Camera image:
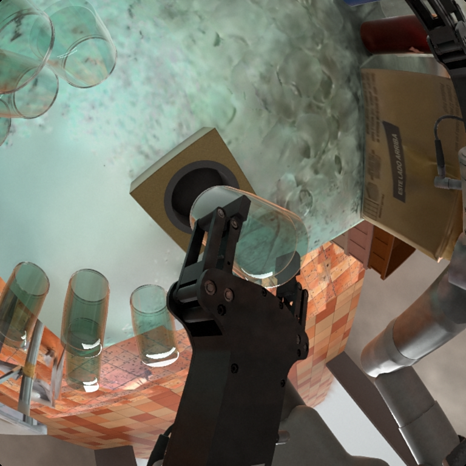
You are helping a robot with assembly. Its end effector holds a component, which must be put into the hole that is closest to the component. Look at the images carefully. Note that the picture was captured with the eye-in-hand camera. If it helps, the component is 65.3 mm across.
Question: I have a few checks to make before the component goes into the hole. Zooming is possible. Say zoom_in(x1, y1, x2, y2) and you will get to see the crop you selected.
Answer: zoom_in(60, 100, 290, 330)
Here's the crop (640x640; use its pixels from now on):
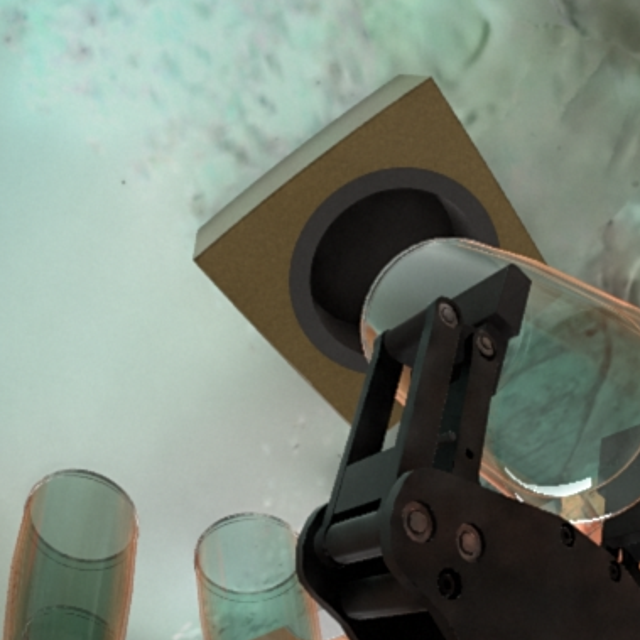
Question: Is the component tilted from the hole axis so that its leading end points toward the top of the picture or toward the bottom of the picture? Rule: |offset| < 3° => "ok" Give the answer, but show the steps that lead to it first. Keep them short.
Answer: Leading end at [445, 324]
50 mm back along its center line: [497, 356]
If it were straight, that would be at [498, 386]
The difference has a component of 28.2 px toward the top of the picture
At about 2.88 px/mm, that's 28.2 / 2.88 = 9.8 mm
Its rear end leans asin(9.8 / 50) = 11° that way, so its leading end points toward the bottom of the picture
Final answer: Down
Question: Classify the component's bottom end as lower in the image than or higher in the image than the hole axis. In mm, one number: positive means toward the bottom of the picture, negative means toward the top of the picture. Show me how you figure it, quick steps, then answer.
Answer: Leading end at [445, 324], hole at [399, 276]
Gap along the axis ≈ 23.3 mm
Pushed straight in, it lands at [426, 302]
Its miss has a component of 29.6 px toward the bottom of the picture
Scale that way ≈ 2.34 px/mm
Offset = 29.6 / 2.34 = 12.6 mm
Final answer: +12.6
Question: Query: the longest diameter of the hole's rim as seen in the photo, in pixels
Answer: 180 px
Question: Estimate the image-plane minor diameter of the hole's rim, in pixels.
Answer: 163 px
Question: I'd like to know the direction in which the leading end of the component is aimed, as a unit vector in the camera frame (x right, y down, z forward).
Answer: [-0.37, -0.26, 0.89]
